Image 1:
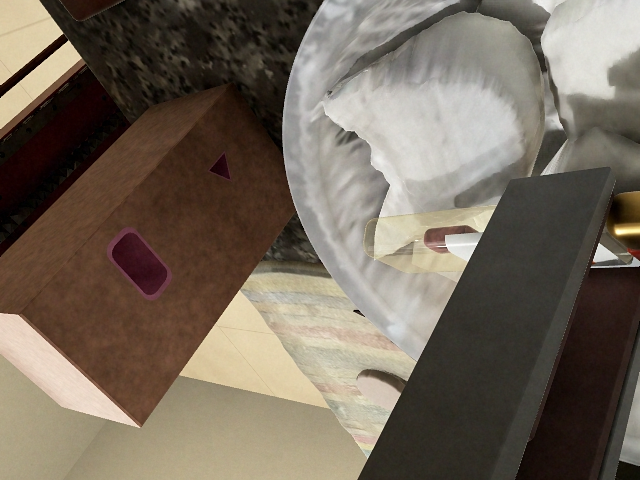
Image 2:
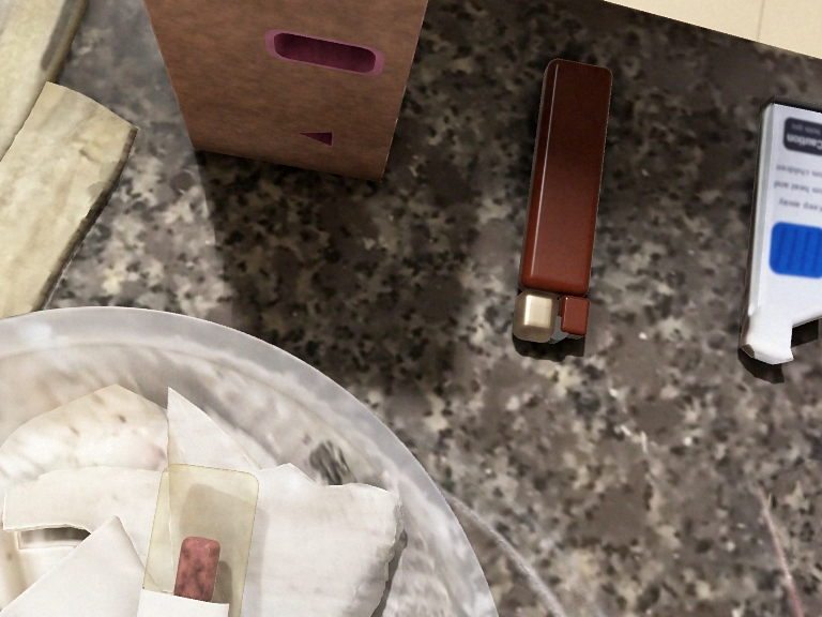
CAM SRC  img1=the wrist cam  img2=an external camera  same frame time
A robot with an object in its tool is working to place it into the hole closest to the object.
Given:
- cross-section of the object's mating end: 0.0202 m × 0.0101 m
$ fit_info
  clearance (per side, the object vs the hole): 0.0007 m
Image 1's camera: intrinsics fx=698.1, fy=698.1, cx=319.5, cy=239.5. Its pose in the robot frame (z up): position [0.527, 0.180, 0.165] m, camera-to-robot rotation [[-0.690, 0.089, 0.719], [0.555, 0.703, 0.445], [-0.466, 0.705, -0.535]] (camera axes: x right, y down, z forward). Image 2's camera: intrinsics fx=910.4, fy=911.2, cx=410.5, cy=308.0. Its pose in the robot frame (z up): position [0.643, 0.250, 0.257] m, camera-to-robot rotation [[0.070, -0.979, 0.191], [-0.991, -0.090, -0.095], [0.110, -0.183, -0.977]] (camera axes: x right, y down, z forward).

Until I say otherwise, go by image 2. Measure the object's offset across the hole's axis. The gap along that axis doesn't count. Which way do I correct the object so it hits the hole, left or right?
right
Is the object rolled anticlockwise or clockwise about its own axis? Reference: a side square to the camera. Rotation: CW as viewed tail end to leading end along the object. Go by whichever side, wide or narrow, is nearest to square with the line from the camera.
anticlockwise
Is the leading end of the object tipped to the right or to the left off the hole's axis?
left
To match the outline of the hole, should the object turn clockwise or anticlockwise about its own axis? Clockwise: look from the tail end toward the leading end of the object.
clockwise
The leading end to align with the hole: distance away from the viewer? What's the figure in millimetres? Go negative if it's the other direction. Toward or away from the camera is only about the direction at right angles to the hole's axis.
-13
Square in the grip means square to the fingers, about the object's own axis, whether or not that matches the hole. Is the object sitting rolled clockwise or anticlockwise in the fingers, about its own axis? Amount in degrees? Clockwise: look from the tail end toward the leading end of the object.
anticlockwise, 27 degrees
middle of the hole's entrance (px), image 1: [140, 264]
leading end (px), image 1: [384, 246]
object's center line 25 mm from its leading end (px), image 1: [469, 240]
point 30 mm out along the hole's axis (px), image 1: [196, 263]
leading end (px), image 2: [212, 467]
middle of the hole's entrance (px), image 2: [324, 53]
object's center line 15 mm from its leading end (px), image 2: [200, 542]
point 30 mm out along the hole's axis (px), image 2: [300, 186]
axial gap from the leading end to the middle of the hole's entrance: 89 mm
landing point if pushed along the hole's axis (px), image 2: [287, 72]
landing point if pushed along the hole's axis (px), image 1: [178, 253]
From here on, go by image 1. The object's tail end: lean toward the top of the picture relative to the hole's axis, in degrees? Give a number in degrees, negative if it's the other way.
2
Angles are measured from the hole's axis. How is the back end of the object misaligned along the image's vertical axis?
Tilted up
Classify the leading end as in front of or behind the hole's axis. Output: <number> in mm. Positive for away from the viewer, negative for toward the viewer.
15
